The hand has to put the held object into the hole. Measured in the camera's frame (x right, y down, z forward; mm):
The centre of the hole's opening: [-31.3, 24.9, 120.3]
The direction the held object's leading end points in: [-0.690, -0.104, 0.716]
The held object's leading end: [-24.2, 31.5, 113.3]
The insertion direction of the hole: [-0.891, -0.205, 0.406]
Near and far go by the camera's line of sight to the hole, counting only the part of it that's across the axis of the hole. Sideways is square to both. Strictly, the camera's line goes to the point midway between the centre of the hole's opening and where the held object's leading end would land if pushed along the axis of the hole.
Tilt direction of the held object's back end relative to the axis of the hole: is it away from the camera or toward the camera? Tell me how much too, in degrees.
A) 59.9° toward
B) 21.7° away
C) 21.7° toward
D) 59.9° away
C
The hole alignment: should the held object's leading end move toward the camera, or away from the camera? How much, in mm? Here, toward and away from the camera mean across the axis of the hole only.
away, 1 mm
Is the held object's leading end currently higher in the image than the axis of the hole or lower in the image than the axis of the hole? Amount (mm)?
lower, 5 mm
